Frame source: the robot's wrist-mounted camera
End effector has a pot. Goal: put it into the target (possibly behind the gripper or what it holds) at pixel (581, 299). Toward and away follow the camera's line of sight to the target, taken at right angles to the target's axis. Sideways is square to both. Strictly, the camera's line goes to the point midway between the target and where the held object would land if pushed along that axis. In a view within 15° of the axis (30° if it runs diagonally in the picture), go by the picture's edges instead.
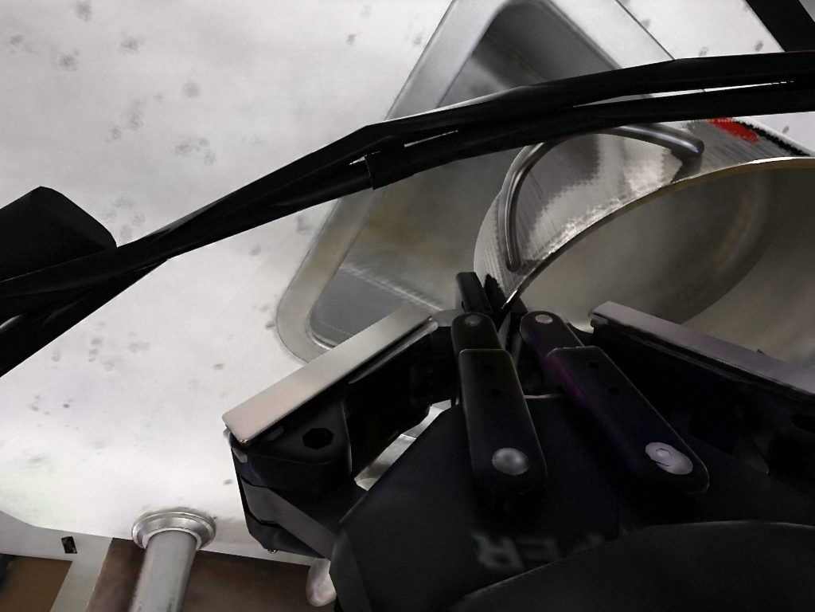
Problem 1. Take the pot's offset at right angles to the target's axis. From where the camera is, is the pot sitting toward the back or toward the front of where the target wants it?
front
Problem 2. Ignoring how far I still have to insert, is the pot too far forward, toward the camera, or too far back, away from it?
It's too far forward.
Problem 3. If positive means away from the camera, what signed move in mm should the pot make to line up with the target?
+28.1 mm
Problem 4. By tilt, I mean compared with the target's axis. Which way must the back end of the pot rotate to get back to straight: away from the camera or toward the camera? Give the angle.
Toward the camera, 2°
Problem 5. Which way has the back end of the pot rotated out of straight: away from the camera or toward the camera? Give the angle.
Away from the camera, 2°
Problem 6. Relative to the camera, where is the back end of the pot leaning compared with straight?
Away from the camera
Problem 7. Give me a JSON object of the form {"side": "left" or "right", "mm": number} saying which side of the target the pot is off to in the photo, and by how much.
{"side": "right", "mm": 28.4}
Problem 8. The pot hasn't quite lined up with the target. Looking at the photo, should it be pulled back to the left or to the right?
It should be pulled back to the left.
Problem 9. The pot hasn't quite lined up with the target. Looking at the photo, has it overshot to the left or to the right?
It has overshot to the right.
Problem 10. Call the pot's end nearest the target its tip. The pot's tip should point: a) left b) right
a
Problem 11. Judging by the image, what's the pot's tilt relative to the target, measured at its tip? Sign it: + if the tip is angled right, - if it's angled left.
11°
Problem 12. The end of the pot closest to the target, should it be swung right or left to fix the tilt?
It should be swung left.
